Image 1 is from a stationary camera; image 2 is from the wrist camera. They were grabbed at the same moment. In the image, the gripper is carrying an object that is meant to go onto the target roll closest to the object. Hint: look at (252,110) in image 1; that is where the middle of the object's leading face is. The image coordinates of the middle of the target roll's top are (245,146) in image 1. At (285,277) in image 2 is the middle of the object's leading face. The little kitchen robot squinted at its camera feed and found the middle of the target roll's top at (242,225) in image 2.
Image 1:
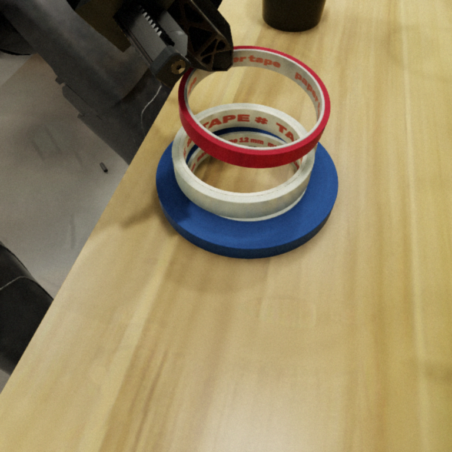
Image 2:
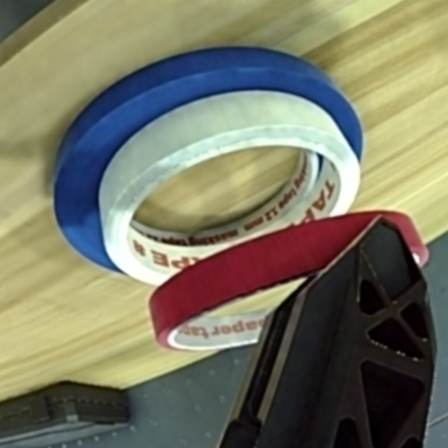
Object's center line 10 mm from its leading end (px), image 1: (254,96)
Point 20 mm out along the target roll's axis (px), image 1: (246,120)
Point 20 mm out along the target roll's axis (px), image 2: (262,276)
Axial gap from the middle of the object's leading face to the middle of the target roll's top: 23.2 mm
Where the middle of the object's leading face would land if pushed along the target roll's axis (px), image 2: (260,219)
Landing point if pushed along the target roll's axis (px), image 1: (250,140)
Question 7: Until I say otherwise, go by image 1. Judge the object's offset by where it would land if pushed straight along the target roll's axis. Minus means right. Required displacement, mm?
3.0 mm
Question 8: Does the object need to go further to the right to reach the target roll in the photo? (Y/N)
N
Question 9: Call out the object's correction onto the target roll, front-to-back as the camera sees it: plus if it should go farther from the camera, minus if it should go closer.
-5.8 mm
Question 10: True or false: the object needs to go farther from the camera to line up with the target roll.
False
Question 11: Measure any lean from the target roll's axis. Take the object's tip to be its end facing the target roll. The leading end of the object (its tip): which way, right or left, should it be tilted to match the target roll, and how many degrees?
Right, 5°
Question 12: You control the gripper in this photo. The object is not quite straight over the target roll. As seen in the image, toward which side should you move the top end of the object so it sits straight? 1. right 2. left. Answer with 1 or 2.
2
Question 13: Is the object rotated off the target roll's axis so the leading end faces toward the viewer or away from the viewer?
Away
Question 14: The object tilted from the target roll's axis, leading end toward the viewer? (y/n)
No
